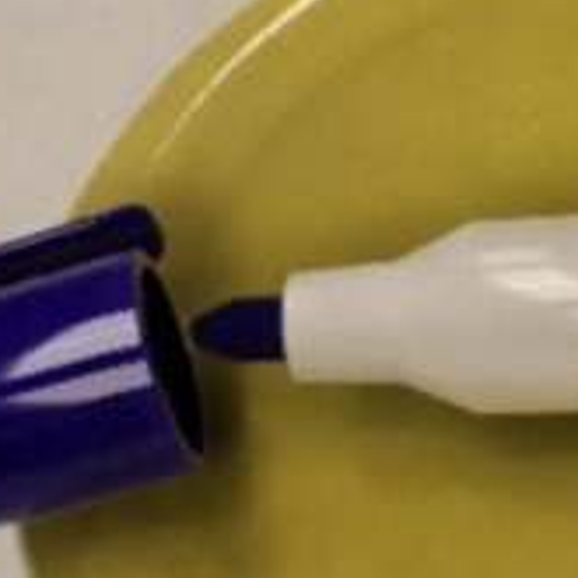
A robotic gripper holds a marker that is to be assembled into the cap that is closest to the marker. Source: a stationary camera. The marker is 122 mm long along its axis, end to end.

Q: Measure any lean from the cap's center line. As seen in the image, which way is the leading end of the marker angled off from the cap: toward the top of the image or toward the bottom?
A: top
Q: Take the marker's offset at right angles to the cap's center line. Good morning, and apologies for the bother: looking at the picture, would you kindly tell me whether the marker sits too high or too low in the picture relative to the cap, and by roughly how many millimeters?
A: Too high, by 1.5 mm
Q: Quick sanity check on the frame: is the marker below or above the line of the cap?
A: Above
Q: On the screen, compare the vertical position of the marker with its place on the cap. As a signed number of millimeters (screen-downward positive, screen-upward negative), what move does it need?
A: +1.5 mm
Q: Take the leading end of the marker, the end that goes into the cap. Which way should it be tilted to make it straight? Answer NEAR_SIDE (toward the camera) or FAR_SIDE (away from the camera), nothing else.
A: NEAR_SIDE
